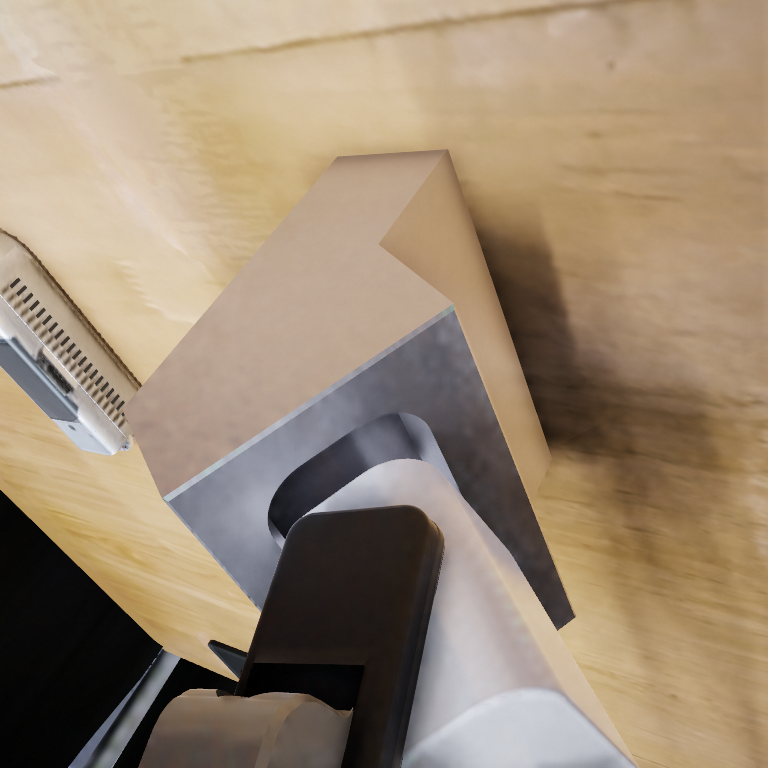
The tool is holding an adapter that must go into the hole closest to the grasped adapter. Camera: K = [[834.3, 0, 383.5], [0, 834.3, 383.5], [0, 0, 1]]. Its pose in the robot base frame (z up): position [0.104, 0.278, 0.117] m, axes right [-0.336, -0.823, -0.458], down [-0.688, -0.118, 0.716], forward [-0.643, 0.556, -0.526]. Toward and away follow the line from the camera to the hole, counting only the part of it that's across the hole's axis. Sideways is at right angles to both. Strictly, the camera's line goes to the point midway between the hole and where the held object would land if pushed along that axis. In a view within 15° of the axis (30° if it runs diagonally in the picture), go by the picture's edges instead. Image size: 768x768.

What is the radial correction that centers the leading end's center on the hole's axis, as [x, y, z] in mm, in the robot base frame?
[3.6, 0.2, 0.4]
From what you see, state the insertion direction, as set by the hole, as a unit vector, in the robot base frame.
[0.00, 0.85, -0.53]
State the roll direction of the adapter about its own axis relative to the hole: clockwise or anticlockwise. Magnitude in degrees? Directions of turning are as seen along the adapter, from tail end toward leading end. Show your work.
Across its leading end, its midline runs from (336, 608) to (475, 511)
Matched to the hole, that would run from (329, 600) to (481, 520)
So it's rolled about 10° anticlockwise
Answer: Anticlockwise, 10 degrees
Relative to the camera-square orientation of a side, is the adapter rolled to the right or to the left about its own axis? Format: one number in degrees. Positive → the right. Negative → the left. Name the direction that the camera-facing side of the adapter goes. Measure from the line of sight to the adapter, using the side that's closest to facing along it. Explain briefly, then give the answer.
Across its leading end, its midline runs from (336, 608) to (475, 511)
Square to the camera, that would run from (327, 596) to (483, 524)
So it's rolled about 15° to the left
Answer: -15
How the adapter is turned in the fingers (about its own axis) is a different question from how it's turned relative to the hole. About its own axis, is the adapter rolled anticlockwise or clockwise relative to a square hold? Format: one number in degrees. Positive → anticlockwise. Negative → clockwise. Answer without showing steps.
1
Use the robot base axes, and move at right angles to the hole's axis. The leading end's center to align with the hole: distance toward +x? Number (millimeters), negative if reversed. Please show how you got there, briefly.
Move to the right ≈ -0.2 mm, along [0.07, -0.53, -0.85]
Move further from the camera ≈ -3.6 mm, along [-1.00, -0.04, -0.06]
x: -0.2 × 0.07 + -3.6 × -1.0 = 3.6 mm
Answer: 3.6
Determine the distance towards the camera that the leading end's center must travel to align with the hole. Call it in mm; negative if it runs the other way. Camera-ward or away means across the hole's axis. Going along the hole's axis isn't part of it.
3.6
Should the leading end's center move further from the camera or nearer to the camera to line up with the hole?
Nearer
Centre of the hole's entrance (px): (381, 530)
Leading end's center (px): (405, 560)
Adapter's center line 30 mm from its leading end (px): (477, 718)
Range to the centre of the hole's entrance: 13.9 cm
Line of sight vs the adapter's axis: 49 degrees
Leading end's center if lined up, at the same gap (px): (396, 549)
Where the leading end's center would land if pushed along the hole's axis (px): (391, 541)
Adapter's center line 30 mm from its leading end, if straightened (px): (511, 701)
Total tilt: 10 degrees
